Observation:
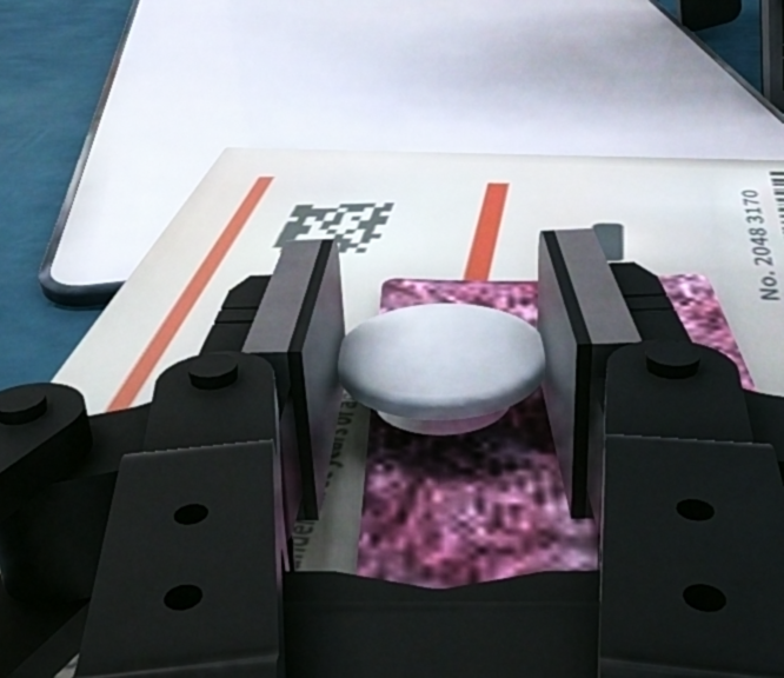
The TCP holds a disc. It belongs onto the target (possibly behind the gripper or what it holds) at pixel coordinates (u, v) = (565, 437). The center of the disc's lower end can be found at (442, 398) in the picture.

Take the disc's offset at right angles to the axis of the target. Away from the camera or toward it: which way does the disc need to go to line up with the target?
toward

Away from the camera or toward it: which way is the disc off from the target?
away

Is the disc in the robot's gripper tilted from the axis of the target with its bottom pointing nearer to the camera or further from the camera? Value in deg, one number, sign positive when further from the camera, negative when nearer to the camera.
-8

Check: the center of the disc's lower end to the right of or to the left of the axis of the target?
left

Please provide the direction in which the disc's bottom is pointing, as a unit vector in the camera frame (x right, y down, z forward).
[0.08, 0.89, 0.44]

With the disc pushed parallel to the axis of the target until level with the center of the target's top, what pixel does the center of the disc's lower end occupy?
(442, 417)
